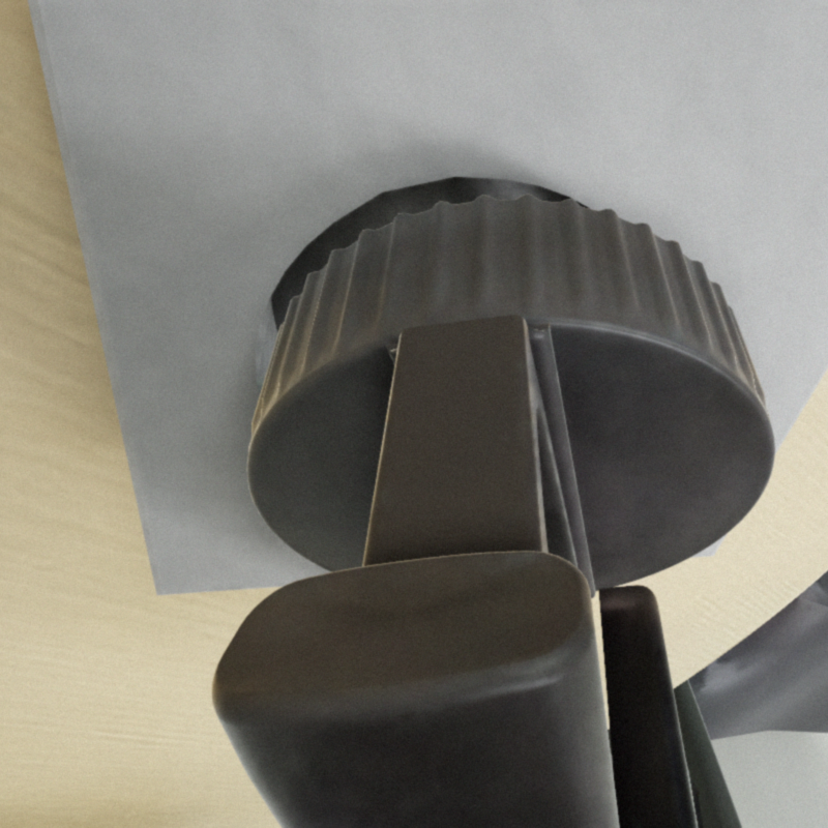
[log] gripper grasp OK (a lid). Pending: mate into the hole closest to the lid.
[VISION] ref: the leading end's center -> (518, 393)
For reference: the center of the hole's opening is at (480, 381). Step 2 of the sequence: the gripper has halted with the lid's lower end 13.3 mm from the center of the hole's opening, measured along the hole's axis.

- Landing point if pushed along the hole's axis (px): (502, 348)
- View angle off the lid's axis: 49°
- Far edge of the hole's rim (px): (523, 505)
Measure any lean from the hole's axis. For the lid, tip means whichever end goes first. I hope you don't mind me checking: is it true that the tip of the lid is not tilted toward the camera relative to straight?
No
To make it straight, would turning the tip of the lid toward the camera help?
No
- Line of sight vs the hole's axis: 37°
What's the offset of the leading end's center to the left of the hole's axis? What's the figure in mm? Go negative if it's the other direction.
-6
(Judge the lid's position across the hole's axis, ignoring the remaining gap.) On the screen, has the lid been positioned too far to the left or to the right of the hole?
It has been positioned too far to the right.
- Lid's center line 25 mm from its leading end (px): (526, 538)
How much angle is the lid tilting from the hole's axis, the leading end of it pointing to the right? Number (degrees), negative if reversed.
12
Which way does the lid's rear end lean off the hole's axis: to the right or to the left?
Left
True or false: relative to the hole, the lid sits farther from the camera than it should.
False
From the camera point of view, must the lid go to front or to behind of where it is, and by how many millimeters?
To behind, 5 mm
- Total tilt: 16°
